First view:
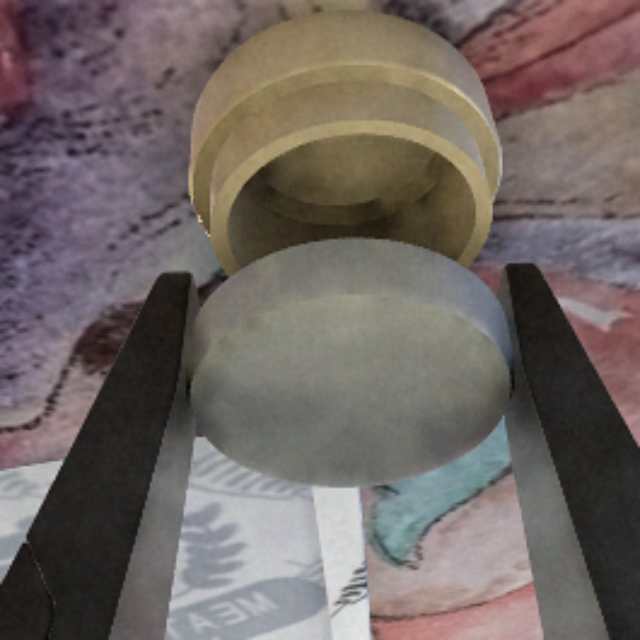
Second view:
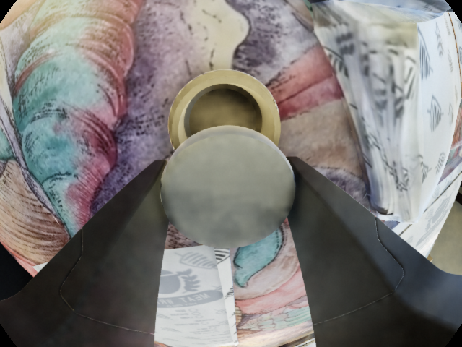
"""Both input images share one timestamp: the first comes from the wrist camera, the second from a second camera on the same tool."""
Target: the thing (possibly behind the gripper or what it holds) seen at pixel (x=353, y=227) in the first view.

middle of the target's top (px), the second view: [227, 132]
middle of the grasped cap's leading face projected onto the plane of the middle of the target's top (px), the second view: [226, 181]
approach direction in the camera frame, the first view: [-0.12, -0.61, 0.78]
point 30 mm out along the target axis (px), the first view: [378, 456]
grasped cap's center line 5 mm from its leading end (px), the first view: [351, 378]
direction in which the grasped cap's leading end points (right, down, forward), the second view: [-0.06, -0.44, 0.90]
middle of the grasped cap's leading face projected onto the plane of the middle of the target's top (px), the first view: [348, 316]
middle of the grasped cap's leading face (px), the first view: [351, 344]
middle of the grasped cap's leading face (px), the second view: [227, 187]
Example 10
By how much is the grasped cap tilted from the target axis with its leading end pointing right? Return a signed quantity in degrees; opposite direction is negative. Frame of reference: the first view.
3
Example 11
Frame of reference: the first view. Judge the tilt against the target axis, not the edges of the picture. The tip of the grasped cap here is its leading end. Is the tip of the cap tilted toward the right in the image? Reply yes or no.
yes
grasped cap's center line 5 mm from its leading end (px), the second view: [228, 196]
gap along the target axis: 0.4 cm
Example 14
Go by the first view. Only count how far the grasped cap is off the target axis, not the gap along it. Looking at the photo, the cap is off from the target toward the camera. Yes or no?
No
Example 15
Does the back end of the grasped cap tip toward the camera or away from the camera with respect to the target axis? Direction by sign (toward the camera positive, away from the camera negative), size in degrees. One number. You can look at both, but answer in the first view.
1
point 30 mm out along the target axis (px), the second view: [246, 180]
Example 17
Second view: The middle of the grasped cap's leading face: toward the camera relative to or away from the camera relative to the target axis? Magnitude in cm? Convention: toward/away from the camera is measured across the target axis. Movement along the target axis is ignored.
away, 1.6 cm
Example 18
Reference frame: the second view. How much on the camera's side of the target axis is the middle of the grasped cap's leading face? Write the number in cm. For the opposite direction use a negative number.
-1.6
